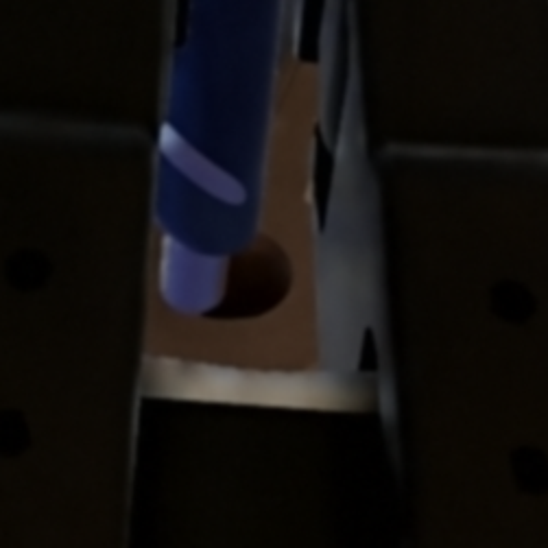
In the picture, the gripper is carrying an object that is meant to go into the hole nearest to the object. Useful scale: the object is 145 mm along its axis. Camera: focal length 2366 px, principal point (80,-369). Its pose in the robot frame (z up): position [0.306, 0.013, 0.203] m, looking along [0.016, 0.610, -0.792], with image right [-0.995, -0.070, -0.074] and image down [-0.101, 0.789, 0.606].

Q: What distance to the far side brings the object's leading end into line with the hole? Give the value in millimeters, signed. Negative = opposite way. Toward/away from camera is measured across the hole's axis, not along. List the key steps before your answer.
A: Leading end at (191,295), hole at (228,273)
Gap along the axis ≈ 8.2 mm
Pushed straight in, it lands at (183,347)
Its miss has a component of 82.0 px to the near side
Scale that way ≈ 8.38 px/mm
Offset = 82.0 / 8.38 = 9.8 mm
Answer: +9.8

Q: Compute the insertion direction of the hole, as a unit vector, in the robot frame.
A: [0.00, 1.00, 0.00]

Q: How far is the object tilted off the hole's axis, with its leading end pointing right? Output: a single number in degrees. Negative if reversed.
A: +3

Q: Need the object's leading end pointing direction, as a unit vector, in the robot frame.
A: [-0.04, 1.00, 0.08]

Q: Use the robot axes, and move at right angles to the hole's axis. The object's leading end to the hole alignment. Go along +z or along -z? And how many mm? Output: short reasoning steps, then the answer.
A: Move right ≈ 3.2 mm, along [-0.99, 0.00, 0.10]
Move to the far side ≈ 9.8 mm, along [-0.10, 0.00, -0.99]
z: 3.2 × 0.1 + 9.8 × -0.99 = -9.4 mm
Answer: 9.4 mm -z

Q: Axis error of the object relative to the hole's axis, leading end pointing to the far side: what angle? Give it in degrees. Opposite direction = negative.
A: -4

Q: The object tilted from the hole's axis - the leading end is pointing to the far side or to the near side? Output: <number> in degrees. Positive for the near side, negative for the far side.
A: +4

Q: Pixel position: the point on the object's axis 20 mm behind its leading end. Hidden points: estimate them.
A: (205,144)

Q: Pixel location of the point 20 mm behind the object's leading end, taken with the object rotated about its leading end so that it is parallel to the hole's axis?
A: (213,158)
